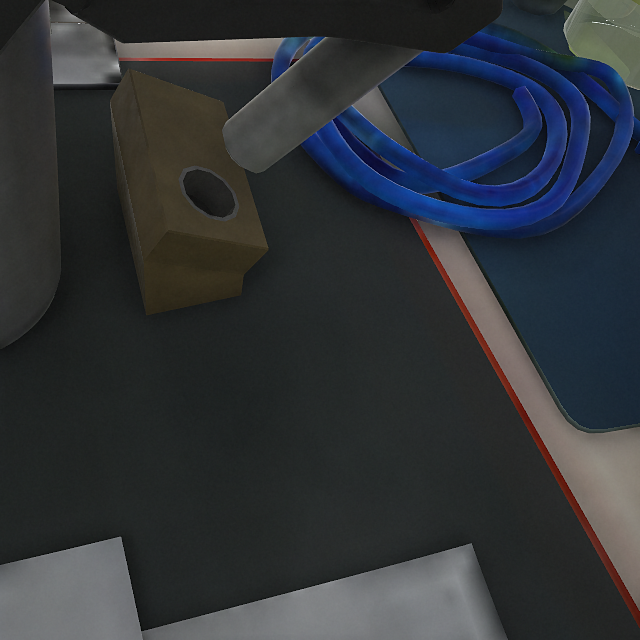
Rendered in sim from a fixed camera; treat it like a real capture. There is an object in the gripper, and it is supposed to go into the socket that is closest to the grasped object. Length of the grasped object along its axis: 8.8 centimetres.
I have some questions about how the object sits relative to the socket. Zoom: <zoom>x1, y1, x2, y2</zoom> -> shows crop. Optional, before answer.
<zoom>60, 0, 370, 310</zoom>
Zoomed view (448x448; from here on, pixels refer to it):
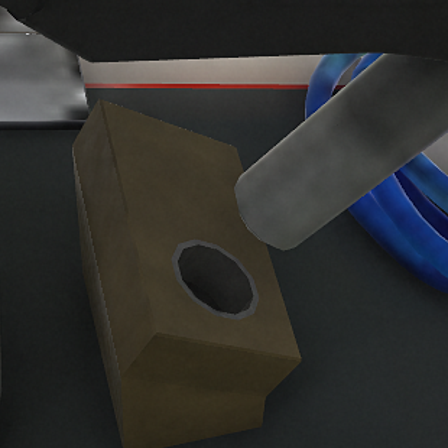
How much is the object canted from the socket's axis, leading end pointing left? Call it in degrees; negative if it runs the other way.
10
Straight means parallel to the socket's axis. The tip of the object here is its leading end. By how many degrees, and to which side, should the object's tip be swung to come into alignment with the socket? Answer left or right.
10 degrees, right
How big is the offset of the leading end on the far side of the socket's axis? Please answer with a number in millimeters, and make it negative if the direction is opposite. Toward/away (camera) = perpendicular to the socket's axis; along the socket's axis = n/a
2.3
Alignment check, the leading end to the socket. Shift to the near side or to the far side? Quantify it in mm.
2.3 mm to the near side
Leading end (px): (260, 218)
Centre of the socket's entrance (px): (216, 279)
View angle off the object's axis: 59°
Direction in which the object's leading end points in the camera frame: [-0.74, 0.39, 0.55]
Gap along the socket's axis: 15.3 mm
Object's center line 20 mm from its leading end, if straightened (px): (322, 140)
